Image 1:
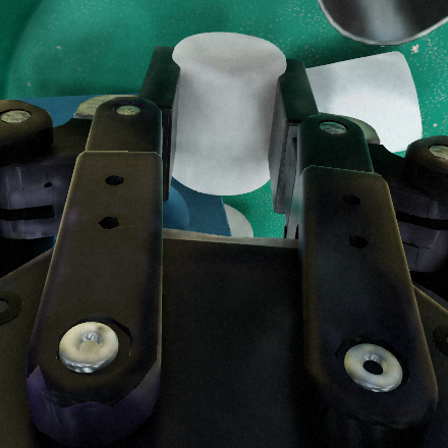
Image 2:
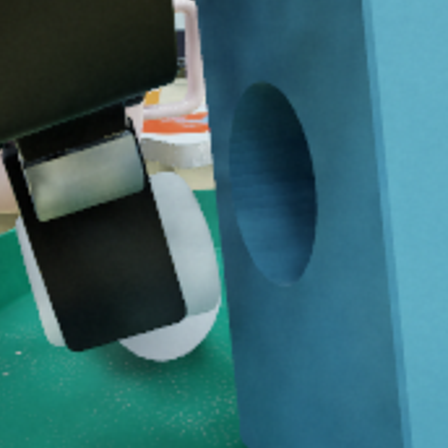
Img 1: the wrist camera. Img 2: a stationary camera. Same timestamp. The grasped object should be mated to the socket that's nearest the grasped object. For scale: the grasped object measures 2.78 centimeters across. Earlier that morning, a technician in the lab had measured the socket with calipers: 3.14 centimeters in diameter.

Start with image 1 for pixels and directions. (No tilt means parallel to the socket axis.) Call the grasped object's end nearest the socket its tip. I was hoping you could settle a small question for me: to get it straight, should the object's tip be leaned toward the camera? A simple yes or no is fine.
No
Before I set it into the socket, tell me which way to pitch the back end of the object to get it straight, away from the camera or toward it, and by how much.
Toward the camera by 9°
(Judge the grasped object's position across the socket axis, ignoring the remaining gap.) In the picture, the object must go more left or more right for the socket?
More left
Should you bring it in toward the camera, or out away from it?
In toward the camera
